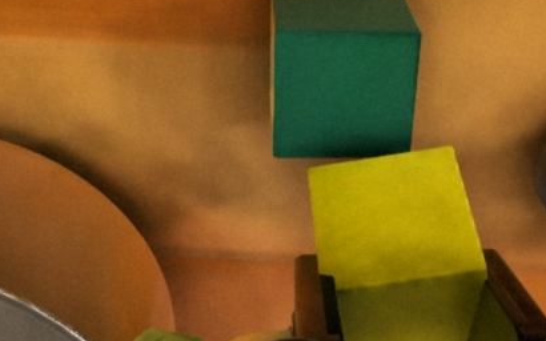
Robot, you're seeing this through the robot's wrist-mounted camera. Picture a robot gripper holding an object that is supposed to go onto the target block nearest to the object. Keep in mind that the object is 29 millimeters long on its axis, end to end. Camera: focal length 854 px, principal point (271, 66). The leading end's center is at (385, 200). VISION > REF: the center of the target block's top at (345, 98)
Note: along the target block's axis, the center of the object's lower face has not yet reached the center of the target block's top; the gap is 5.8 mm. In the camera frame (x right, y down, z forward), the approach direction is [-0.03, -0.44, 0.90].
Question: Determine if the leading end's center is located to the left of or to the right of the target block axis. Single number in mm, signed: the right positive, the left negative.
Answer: 3.2
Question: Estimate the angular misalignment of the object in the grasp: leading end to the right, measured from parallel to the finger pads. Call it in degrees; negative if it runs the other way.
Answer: 0
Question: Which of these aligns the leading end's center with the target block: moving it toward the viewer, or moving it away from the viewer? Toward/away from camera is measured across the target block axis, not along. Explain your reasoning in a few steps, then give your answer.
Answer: Leading end at (385, 200), target block at (345, 98)
Gap along the axis ≈ 5.8 mm
Pushed straight on, it lands at (381, 184)
Its miss has a component of 92.0 px away from the viewer
Scale that way ≈ 4.08 px/mm
Offset = 92.0 / 4.08 = 22.5 mm
So: toward
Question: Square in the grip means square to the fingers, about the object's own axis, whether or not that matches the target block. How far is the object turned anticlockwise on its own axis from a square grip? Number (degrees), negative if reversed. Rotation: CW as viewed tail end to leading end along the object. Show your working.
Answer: Across its leading end, its midline runs from (316, 210) to (454, 189)
Square in the fingers, that would run from (316, 202) to (453, 197)
So it's rolled about 10° anticlockwise
So: 10
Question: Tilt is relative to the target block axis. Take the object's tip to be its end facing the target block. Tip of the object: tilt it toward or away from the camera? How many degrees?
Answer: Away, 16°
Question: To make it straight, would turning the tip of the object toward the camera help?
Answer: No
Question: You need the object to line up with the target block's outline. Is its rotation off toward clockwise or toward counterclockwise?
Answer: It's off toward counterclockwise.
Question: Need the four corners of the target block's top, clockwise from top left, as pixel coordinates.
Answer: (274, 31), (423, 31), (411, 159), (272, 160)
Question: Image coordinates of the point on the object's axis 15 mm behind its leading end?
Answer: (396, 260)
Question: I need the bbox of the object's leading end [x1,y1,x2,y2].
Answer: [307, 143, 456, 250]
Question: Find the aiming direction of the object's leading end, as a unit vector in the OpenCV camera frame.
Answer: [-0.05, -0.67, 0.74]
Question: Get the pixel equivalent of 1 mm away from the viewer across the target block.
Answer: 4.3
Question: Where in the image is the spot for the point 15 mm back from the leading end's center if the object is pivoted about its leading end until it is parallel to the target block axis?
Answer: (396, 244)
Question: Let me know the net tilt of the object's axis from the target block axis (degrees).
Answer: 16°
